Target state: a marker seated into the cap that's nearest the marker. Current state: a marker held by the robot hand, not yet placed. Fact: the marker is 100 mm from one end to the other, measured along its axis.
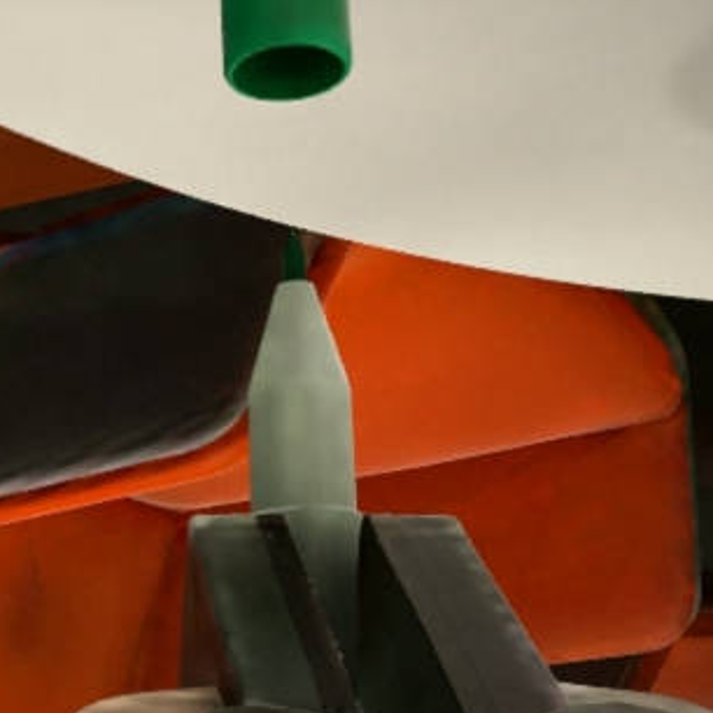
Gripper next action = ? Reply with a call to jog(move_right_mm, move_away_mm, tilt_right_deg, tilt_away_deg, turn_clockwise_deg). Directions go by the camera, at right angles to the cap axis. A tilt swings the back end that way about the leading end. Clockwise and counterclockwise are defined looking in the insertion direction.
jog(0.2, -1.9, 0, -5, 0)
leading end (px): x=292, y=227
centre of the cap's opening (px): x=288, y=73
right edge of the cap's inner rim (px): x=345, y=68
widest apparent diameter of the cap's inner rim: 112 px
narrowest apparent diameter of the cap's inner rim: 53 px
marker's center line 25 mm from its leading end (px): x=303, y=521
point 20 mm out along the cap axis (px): x=298, y=293
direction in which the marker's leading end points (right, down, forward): [0.00, -0.98, 0.18]
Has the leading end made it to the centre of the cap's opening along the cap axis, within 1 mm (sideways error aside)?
no
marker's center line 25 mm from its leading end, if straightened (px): x=306, y=514
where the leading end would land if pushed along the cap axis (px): x=285, y=84
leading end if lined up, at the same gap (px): x=295, y=218
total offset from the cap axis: 0.2 cm
